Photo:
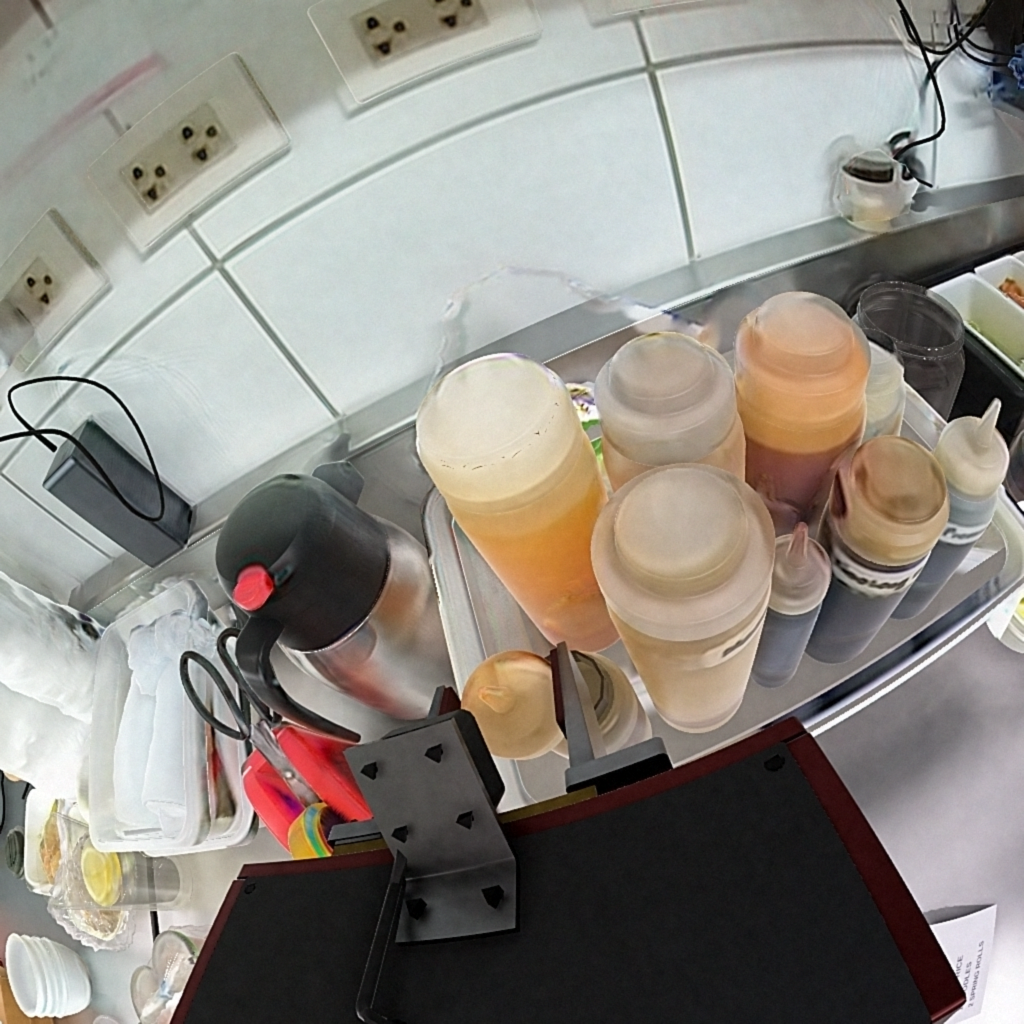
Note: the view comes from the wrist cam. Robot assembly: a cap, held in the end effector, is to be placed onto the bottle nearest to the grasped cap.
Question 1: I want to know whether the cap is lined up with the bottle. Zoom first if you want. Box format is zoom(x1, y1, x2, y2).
zoom(430, 610, 640, 820)
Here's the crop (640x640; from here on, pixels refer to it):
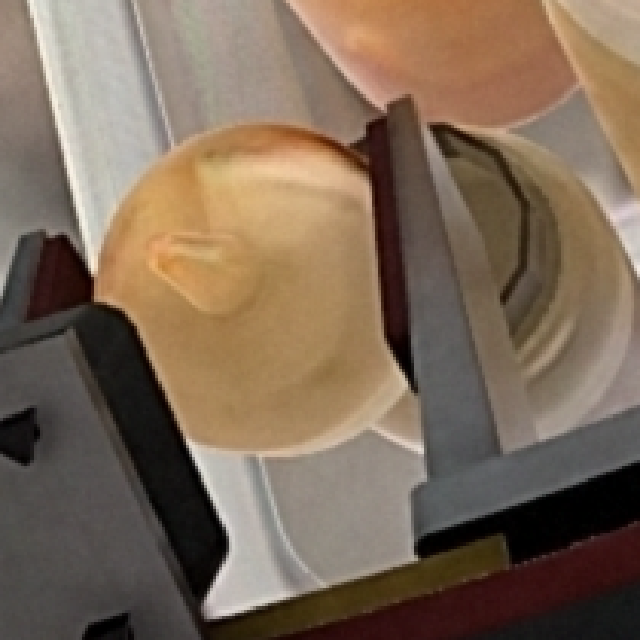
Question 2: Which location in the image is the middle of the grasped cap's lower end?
(282, 297)
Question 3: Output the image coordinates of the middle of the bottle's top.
(407, 238)
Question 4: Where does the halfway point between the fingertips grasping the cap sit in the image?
(249, 245)
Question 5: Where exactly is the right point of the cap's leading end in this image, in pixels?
(441, 281)
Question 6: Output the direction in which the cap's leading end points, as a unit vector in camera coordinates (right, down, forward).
[0.34, 0.46, 0.82]
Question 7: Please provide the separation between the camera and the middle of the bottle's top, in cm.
23.3 cm
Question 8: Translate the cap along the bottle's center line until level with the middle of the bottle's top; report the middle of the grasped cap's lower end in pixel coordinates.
(336, 334)
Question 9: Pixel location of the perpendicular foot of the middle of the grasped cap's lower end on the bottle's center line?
(361, 192)
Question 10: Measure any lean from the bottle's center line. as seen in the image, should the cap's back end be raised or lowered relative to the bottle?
it should be raised.
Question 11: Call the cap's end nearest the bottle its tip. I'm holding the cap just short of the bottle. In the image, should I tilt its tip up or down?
Down
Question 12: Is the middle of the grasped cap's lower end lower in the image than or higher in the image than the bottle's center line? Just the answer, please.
lower
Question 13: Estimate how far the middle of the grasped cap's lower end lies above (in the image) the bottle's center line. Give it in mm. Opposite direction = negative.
-13.4
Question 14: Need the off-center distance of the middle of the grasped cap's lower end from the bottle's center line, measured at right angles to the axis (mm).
17.3
